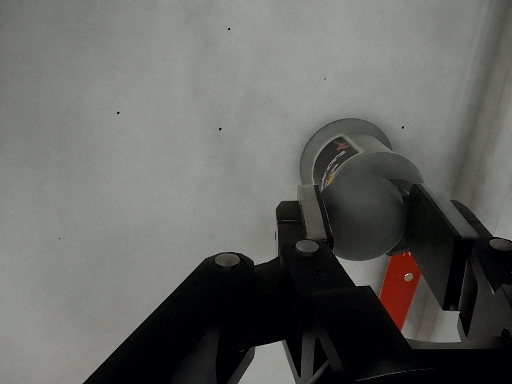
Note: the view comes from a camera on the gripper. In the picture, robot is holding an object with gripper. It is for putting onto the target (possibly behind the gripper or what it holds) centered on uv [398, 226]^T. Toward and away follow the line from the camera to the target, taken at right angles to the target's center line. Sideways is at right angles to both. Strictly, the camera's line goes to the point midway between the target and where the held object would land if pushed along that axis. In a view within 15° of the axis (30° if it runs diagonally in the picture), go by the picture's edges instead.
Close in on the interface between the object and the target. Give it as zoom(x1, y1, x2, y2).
zoom(220, 50, 480, 310)
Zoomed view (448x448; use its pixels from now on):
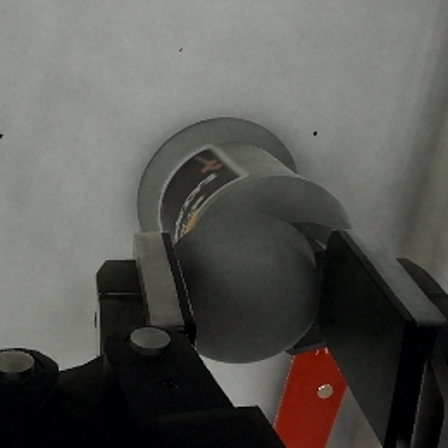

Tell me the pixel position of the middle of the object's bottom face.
(237, 280)

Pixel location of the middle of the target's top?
(307, 304)

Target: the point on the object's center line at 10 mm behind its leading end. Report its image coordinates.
(247, 311)

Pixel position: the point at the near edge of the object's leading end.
(193, 227)

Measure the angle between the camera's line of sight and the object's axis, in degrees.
36

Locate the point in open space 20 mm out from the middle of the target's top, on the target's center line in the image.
(347, 351)

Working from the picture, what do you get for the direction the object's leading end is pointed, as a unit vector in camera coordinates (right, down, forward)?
[-0.02, -0.54, 0.84]

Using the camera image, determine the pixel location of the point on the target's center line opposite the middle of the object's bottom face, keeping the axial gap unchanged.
(323, 322)

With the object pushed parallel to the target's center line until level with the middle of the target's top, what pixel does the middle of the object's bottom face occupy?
(225, 263)

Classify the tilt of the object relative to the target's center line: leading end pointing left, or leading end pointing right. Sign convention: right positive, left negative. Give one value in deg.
11

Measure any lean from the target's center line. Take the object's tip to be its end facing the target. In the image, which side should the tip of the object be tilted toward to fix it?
Left

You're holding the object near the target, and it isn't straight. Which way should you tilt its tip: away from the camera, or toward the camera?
away

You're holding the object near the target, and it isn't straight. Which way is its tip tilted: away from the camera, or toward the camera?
toward

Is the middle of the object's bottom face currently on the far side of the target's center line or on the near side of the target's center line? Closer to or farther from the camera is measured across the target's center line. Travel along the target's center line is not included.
near side

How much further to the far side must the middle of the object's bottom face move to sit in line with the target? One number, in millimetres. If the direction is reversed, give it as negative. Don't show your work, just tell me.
19.0
